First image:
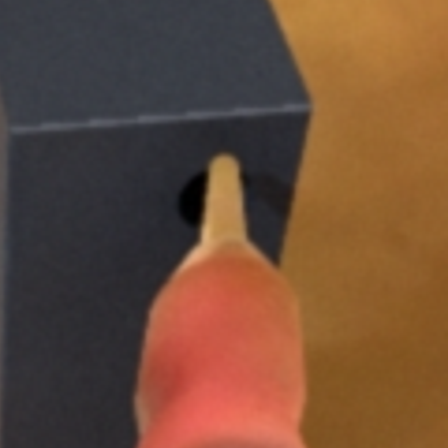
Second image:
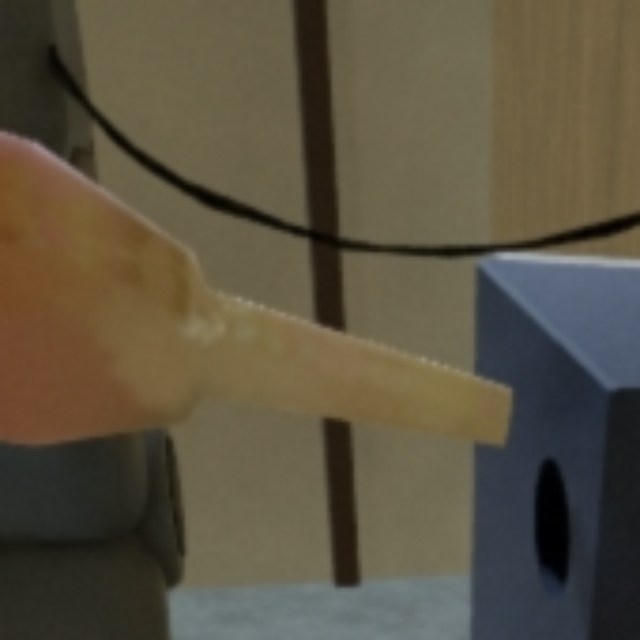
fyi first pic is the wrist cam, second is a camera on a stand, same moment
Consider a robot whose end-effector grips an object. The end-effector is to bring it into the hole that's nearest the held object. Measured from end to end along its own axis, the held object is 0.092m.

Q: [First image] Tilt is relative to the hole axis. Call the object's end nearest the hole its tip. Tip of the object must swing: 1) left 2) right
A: 1
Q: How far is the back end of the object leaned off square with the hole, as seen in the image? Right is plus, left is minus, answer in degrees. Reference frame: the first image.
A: -10°
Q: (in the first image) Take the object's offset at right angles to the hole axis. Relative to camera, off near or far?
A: Near
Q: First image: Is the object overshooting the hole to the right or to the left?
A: right
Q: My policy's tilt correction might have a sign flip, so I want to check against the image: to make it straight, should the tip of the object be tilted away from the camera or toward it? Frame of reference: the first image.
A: The tip should be tilted toward the camera.
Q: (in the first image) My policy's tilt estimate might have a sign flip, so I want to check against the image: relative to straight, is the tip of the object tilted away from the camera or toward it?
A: The tip is tilted away from the camera.
